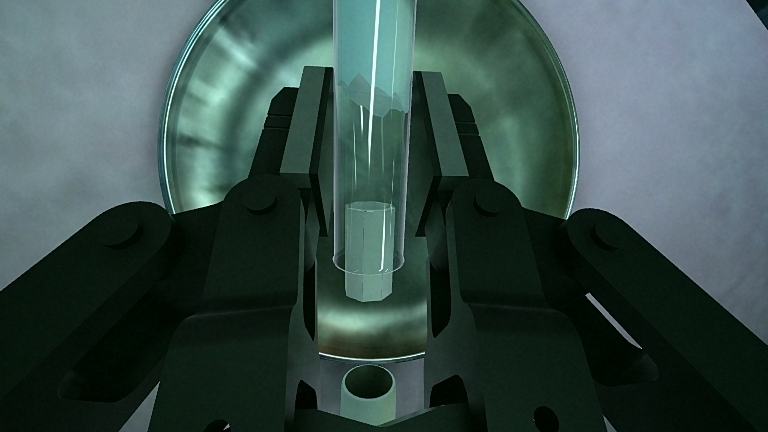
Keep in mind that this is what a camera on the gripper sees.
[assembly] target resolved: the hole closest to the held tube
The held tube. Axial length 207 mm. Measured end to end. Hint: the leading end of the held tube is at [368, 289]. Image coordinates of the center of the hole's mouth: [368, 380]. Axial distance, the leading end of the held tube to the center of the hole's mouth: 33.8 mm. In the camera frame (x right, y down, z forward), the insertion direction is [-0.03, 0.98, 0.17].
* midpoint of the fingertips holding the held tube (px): [372, 117]
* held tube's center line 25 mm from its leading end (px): [369, 209]
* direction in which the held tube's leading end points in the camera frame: [-0.03, 0.97, 0.24]
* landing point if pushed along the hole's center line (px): [365, 388]
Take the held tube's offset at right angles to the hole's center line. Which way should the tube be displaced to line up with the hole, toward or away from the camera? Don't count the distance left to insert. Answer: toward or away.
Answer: away
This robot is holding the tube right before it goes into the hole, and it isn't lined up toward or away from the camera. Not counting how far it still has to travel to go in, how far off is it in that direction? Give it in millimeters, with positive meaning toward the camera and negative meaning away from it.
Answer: +4 mm
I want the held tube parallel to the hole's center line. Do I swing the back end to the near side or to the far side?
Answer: far side
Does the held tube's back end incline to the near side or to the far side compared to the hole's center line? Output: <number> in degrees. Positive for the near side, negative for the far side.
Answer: 4
